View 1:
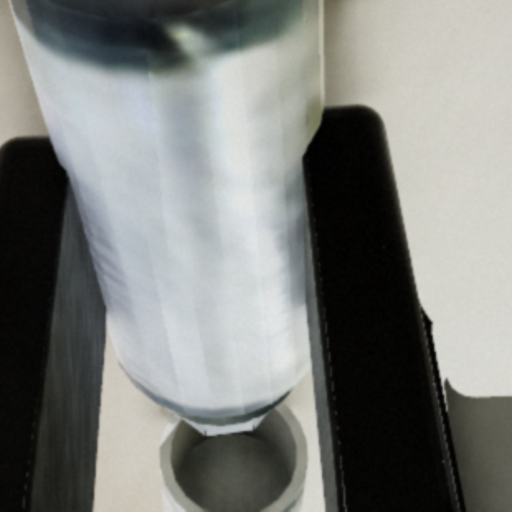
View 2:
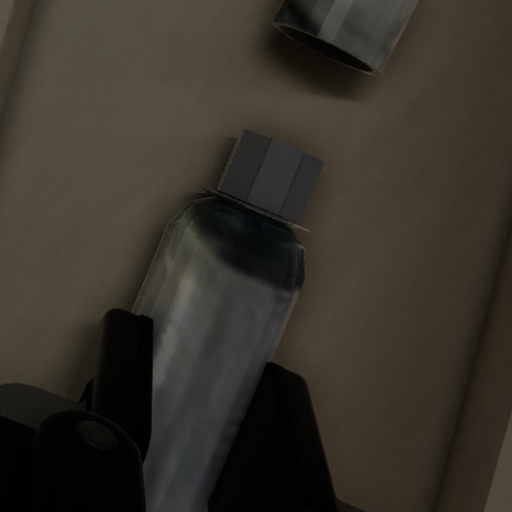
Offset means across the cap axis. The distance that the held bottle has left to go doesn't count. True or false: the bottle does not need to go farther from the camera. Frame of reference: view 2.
True
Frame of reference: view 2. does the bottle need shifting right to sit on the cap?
no
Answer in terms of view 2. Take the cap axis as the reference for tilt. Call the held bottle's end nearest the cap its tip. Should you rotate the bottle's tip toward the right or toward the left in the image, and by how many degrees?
Toward the right, 4°
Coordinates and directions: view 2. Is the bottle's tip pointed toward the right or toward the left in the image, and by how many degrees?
Toward the left, 4°
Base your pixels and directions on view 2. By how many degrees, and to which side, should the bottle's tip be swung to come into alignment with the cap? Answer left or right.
4 degrees, right
